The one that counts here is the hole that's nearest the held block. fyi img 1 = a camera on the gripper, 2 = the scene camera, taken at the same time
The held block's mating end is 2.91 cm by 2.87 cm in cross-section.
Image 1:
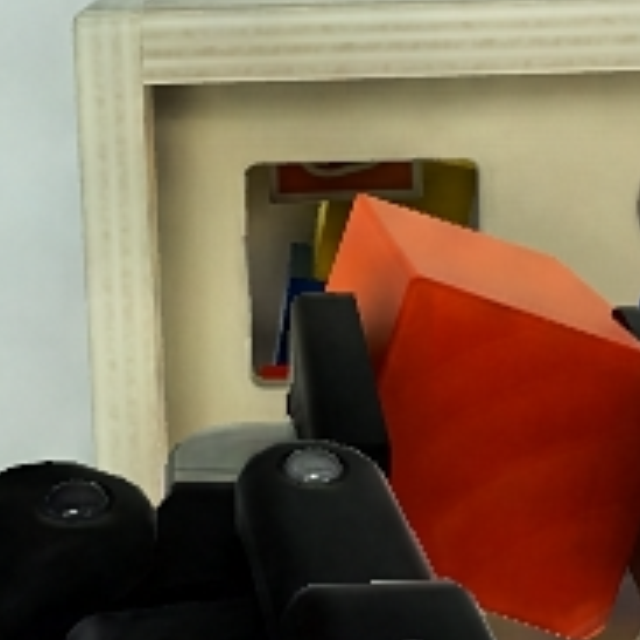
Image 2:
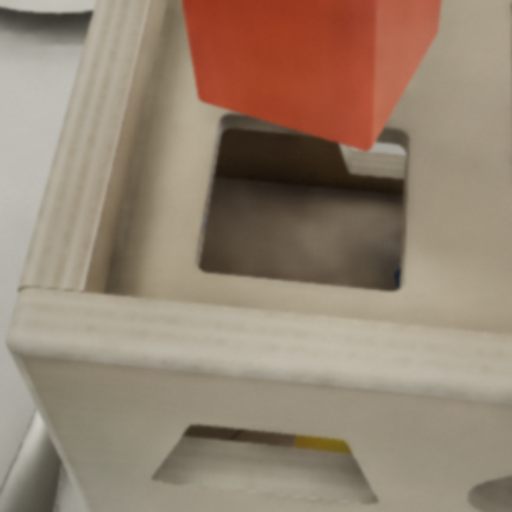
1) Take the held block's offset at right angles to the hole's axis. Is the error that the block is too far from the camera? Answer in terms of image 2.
Yes

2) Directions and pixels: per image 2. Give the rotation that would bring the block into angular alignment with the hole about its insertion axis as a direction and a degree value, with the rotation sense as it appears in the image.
anticlockwise 20 deg

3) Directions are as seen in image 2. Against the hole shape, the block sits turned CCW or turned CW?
CW

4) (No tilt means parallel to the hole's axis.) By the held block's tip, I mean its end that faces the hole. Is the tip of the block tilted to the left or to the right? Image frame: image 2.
The tip is tilted to the right.

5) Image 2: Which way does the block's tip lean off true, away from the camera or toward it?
Toward

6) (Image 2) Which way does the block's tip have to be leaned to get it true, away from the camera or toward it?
Away
